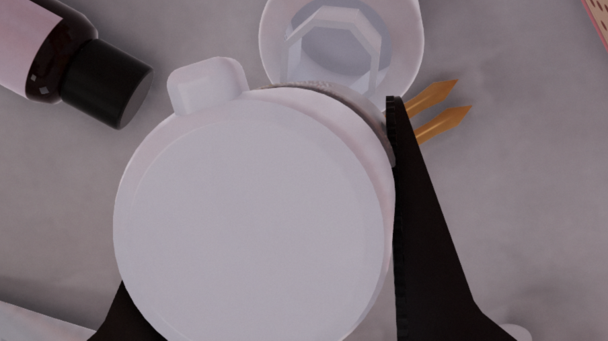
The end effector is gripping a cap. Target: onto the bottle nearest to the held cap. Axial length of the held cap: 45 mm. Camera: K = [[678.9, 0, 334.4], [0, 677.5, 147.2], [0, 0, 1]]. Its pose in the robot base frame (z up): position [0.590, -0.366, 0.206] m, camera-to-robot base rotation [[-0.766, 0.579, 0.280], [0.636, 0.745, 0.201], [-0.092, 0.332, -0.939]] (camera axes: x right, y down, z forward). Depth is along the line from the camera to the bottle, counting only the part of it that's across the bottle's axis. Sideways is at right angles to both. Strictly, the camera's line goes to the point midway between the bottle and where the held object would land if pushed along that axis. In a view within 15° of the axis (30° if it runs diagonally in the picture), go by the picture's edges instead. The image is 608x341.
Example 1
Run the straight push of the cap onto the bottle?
No. Swing the cap's tail end 5.3° right and 12.1° away from the camera, pivoting on its leading end. Shift the cap 3.8 mm left and 5.2 mm towards the camera. Then push it straight on.
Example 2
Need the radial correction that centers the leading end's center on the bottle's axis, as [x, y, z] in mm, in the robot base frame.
[-2.6, -5.9, 0.0]
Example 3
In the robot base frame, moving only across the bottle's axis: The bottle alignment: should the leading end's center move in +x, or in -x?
-x
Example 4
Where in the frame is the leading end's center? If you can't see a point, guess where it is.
(316, 165)
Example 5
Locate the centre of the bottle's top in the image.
(328, 69)
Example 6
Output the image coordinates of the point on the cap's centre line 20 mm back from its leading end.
(293, 188)
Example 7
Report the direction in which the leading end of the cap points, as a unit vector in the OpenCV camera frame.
[0.10, -0.11, 0.99]
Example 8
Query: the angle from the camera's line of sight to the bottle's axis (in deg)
14.1
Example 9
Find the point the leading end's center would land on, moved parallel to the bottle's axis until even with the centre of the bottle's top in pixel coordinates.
(337, 100)
